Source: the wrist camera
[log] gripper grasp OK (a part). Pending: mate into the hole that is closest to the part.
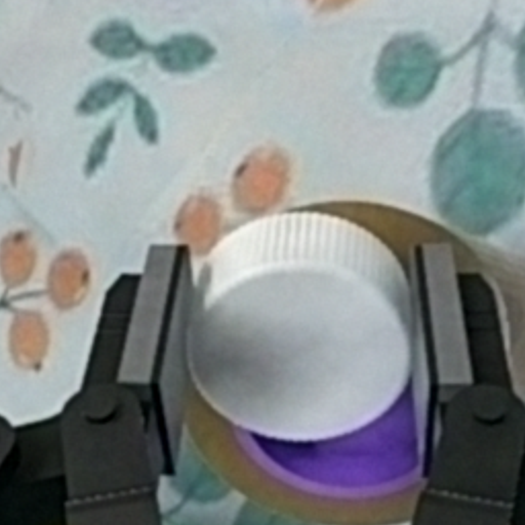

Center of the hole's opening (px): x=342, y=415
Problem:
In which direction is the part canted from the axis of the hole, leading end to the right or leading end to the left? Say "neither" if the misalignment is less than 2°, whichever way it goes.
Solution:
Left
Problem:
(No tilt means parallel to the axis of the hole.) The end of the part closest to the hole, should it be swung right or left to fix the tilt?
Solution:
It should be swung right.
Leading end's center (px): x=302, y=305
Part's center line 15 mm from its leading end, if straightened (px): x=291, y=353
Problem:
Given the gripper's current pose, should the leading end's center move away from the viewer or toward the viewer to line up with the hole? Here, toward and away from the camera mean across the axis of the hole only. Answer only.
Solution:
Away
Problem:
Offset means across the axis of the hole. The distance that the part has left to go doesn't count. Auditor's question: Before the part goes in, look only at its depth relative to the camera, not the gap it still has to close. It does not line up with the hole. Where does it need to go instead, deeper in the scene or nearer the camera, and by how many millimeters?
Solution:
Deeper in the scene, 27 mm
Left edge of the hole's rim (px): x=243, y=396
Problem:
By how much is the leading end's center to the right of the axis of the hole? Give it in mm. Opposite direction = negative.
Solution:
-12
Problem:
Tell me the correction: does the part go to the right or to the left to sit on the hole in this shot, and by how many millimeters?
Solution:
To the right, 12 millimeters
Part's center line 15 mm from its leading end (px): x=299, y=354
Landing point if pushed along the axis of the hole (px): x=303, y=297
